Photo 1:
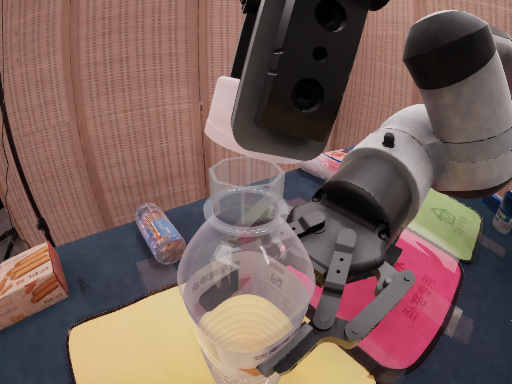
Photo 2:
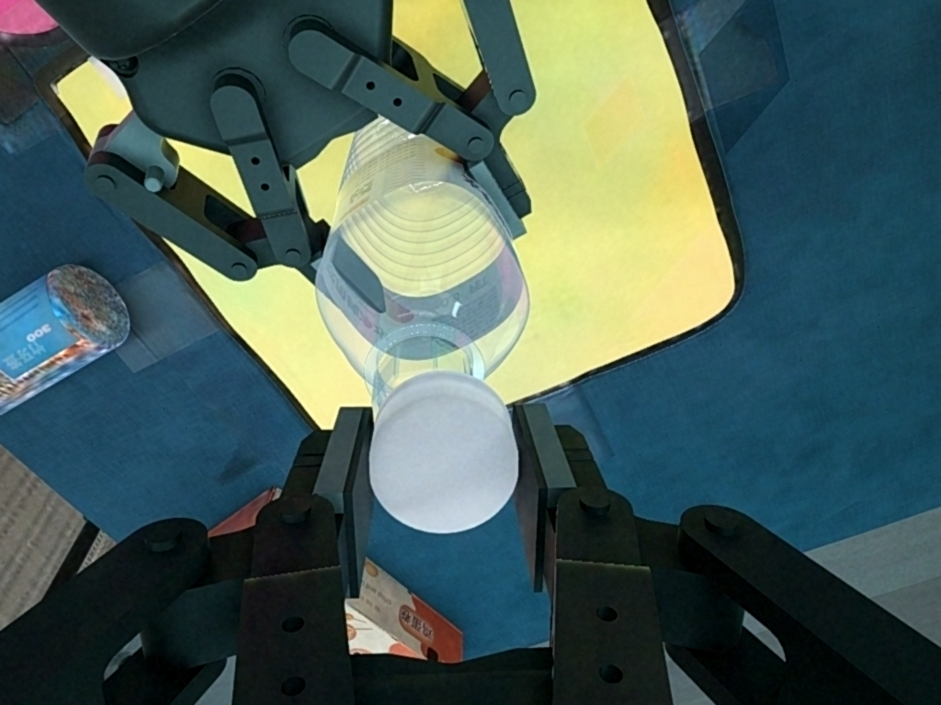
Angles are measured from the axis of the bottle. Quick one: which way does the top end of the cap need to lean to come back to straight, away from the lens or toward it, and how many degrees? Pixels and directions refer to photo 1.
Toward the lens, 2°
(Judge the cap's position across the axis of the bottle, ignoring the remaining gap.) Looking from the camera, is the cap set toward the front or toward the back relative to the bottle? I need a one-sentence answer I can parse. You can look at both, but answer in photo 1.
It is set toward the front.
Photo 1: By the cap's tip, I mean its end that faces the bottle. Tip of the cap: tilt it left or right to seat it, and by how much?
Right by 14°
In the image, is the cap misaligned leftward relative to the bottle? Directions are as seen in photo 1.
No
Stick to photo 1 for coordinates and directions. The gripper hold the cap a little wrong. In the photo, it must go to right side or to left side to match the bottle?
Left side
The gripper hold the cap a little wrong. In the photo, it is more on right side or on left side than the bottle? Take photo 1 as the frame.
Right side
